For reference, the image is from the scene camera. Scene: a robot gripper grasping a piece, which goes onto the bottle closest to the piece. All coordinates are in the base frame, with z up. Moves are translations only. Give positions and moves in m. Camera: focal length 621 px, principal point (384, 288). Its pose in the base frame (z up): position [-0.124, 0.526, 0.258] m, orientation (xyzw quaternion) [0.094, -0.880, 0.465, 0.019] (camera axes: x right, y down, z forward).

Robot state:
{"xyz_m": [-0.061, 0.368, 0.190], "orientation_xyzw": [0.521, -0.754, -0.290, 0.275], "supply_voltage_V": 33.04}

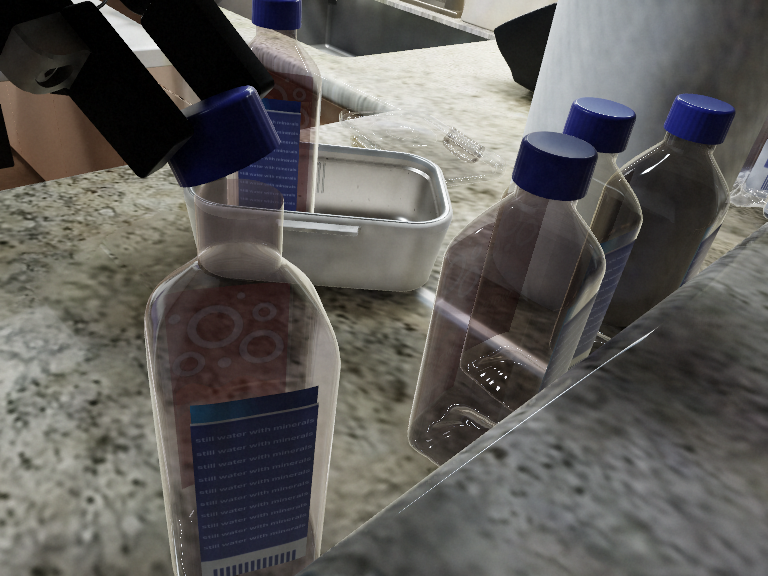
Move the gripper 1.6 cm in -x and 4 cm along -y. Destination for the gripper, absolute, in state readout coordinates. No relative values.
[-0.077, 0.328, 0.190]
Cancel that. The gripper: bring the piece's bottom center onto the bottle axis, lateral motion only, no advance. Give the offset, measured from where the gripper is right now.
[-0.003, 0.000, 0.000]
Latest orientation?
[0.521, -0.754, -0.290, 0.275]
